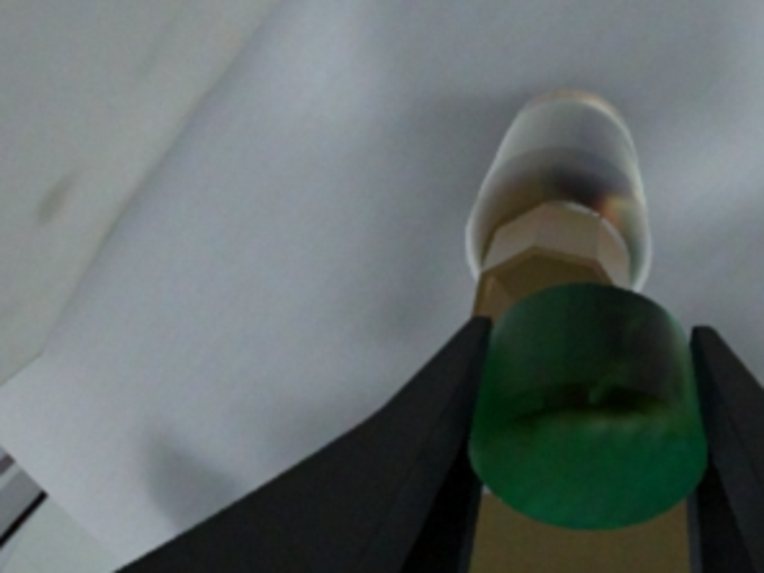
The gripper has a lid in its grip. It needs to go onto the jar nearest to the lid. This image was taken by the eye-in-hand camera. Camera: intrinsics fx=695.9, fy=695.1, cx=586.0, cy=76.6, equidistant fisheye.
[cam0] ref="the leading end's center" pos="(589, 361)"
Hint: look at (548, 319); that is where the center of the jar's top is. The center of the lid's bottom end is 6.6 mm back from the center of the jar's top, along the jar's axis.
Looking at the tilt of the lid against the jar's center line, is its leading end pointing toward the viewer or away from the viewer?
toward
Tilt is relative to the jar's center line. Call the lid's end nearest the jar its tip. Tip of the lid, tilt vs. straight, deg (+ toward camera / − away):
8°
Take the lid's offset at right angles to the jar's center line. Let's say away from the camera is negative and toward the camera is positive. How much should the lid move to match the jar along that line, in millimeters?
+3.1 mm
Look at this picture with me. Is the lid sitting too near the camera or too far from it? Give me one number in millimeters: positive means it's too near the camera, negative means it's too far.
-3.1 mm
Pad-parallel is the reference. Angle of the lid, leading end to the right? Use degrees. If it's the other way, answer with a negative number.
0
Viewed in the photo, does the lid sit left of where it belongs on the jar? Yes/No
No
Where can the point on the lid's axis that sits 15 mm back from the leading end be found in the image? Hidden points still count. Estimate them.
(586, 431)
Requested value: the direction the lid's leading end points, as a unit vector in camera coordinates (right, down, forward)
[0.03, -0.32, 0.95]
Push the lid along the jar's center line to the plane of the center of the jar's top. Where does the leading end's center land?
(590, 339)
